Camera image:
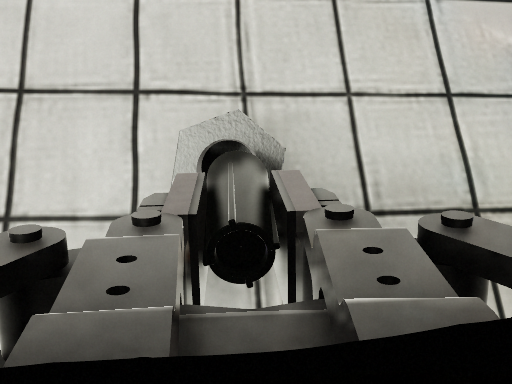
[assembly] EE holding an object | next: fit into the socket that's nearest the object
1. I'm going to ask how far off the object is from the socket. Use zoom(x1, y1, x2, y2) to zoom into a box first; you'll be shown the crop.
zoom(140, 150, 340, 350)
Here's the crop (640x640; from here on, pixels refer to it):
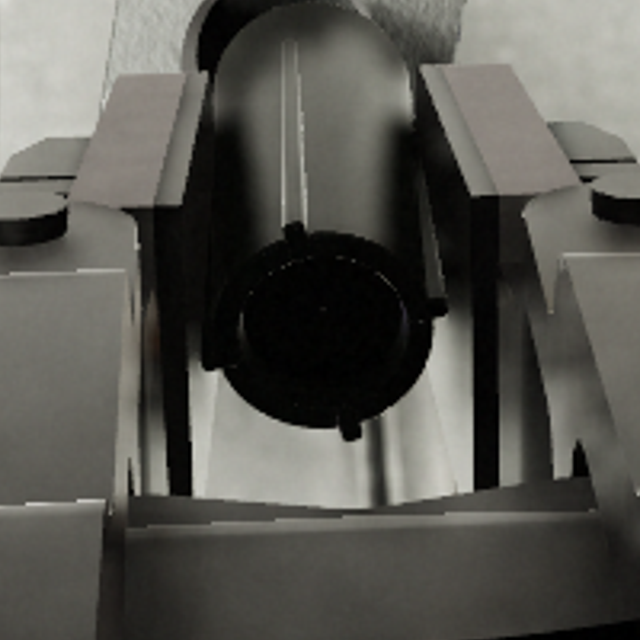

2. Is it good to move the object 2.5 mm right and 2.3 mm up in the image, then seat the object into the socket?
No. That move goes the wrong way. Tilt the object's rear end 18 deg up in the image, pivoting on its leading end. Shift the object 2.5 mm left and 2.3 mm up in the image. Then guide it straight in.
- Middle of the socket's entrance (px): (281, 64)
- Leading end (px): (311, 93)
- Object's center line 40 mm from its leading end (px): (322, 323)
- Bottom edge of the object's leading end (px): (311, 184)
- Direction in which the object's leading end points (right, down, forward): [-0.05, -0.37, 0.93]

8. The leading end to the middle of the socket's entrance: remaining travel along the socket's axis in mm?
Can't tell exactly when looking along the axis: roughly 0 to 6 mm. A look from the side would help.
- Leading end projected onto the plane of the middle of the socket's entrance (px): (311, 91)
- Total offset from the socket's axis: 3.3 mm
